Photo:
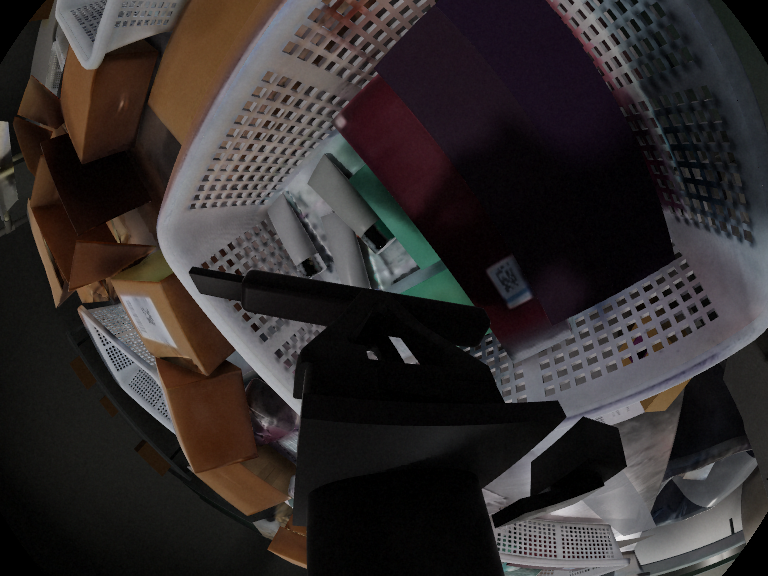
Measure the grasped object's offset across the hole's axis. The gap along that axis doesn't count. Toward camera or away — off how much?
11.9 mm toward the camera.

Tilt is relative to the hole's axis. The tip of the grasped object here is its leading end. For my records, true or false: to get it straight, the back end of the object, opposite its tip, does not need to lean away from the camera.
False

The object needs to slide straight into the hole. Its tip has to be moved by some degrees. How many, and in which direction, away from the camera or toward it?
15 degrees, toward the camera.

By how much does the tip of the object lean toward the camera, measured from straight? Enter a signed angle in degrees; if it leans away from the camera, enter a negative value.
-15°
